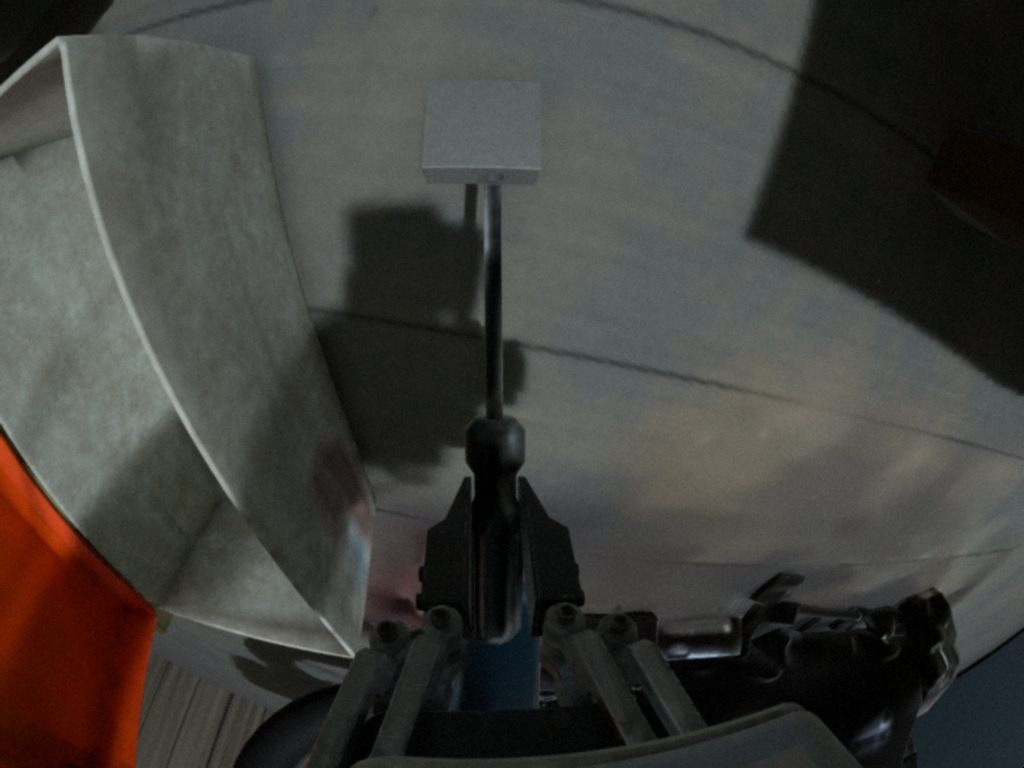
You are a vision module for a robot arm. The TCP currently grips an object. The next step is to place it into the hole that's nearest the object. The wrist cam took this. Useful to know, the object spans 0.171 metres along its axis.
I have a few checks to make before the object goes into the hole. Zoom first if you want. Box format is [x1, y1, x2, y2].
[440, 160, 540, 260]
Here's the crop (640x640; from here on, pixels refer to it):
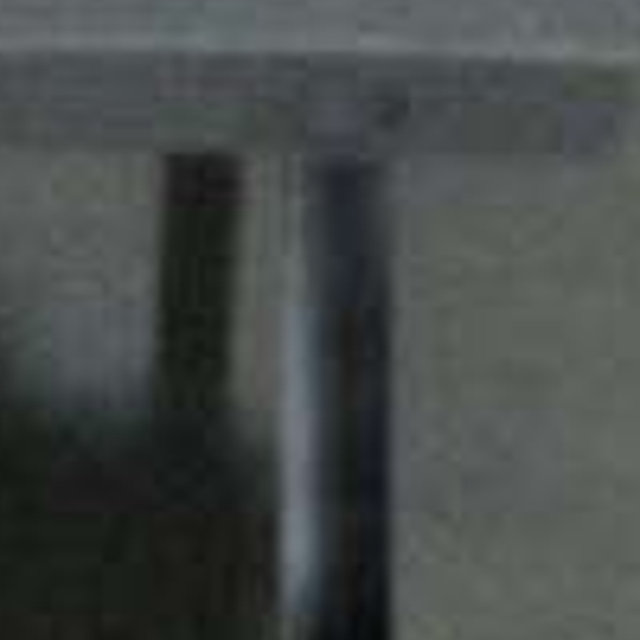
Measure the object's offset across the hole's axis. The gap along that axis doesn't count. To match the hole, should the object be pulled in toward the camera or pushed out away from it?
Pulled in
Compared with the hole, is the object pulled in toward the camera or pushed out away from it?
Pushed out
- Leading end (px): (338,158)
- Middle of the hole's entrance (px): (341,109)
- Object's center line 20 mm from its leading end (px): (332,524)
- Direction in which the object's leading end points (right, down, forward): [0.01, -0.99, -0.15]
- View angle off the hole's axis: 68 deg
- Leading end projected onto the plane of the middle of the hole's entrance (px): (339,123)
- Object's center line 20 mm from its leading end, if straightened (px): (331,519)
